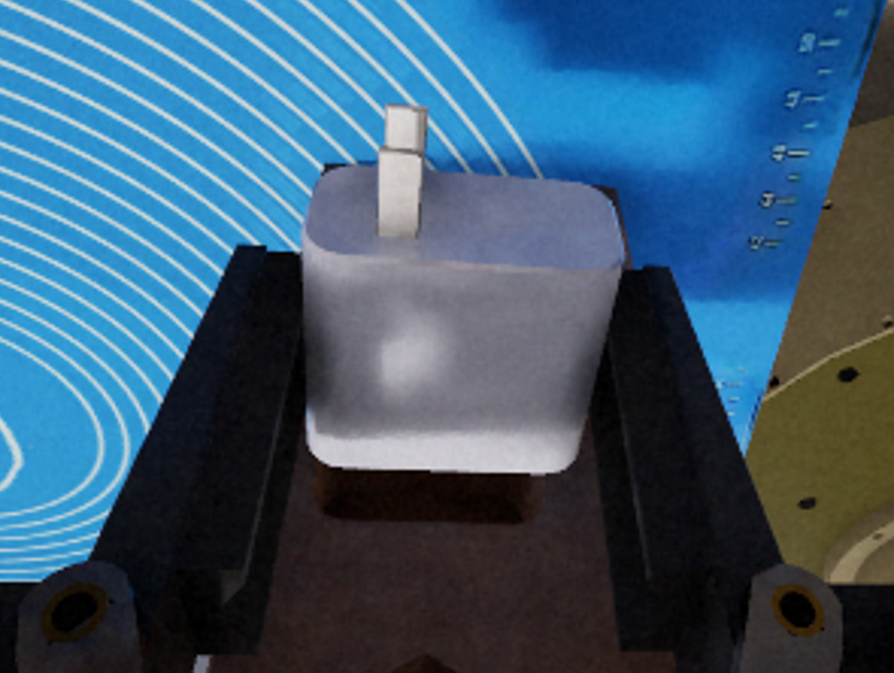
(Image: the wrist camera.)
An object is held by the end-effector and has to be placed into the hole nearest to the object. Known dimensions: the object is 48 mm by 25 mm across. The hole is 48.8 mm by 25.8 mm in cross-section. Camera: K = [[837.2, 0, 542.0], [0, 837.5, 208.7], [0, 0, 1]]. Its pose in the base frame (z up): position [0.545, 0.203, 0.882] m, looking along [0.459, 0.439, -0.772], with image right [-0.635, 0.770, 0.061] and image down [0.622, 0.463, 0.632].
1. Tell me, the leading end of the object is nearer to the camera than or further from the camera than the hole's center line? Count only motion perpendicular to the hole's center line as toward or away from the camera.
Nearer
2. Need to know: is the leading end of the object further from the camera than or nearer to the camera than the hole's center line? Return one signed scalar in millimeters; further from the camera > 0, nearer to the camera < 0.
-10.0
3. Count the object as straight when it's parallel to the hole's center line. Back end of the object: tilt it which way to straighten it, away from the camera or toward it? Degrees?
Toward the camera, 4°
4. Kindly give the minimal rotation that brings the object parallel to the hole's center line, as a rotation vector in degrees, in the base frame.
[-2, 4, -1]
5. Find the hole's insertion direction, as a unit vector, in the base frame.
[0.86, 0.51, 0.00]
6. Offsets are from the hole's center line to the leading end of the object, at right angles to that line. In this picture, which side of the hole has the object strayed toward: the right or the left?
It has strayed toward the right.
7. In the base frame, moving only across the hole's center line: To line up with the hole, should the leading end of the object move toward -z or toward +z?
-z
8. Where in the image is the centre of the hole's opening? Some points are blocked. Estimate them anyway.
[432, 467]
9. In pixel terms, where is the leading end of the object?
[446, 415]
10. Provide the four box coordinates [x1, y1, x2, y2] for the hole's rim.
[307, 413, 547, 524]
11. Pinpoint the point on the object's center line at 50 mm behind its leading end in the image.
[470, 188]
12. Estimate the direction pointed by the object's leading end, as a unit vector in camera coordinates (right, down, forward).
[-0.13, 0.82, 0.56]
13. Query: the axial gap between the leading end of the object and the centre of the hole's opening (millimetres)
31.6 mm
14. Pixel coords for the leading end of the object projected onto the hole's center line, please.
[444, 372]
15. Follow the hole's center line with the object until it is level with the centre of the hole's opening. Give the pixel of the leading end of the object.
[433, 509]
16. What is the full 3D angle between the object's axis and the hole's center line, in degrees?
5 degrees
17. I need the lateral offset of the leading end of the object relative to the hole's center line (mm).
10.1 mm
